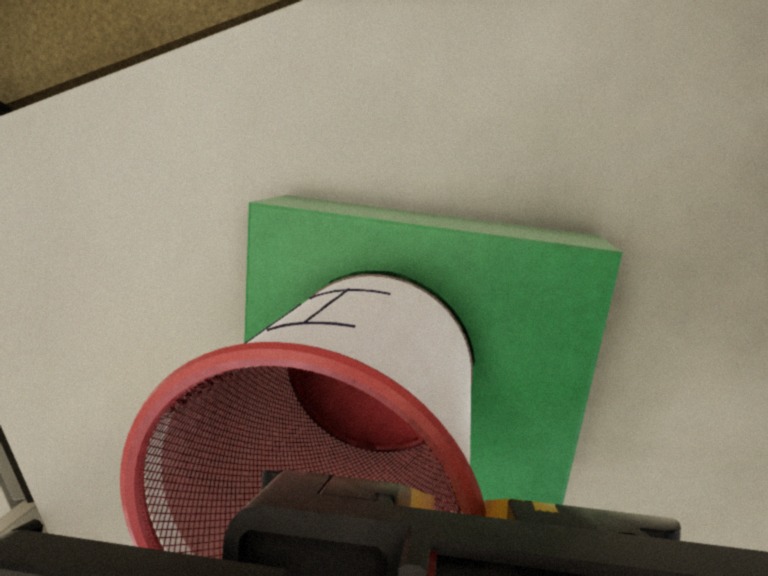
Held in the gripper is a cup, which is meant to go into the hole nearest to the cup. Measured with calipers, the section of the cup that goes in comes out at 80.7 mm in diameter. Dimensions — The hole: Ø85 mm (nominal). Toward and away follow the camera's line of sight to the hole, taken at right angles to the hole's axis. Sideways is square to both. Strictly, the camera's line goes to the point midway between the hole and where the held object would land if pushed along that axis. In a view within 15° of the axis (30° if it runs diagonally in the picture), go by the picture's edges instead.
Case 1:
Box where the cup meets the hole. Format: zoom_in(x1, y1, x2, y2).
zoom_in(150, 160, 520, 530)
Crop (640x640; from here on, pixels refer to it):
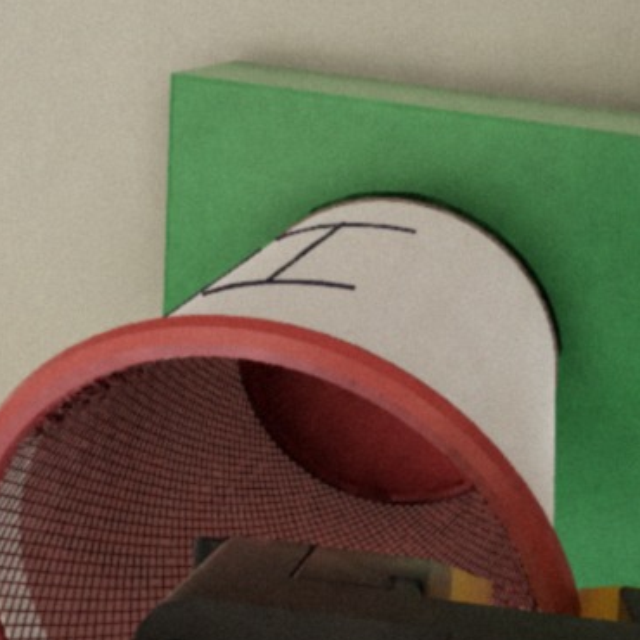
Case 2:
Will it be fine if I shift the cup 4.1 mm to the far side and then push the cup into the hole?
Yes. It's already straight, so go ahead.
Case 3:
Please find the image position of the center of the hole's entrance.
[394, 353]
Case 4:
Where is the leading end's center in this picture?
[391, 356]
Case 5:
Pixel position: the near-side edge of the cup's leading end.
[465, 216]
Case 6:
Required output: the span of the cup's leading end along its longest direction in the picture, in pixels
328 px
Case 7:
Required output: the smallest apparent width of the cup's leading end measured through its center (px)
296 px
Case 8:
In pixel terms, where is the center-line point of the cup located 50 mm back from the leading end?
[336, 460]
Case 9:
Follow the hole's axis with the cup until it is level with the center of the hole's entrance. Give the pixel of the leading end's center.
[400, 339]
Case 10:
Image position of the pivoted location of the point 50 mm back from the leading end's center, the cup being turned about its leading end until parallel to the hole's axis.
[336, 459]
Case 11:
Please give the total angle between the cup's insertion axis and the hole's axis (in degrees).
0°
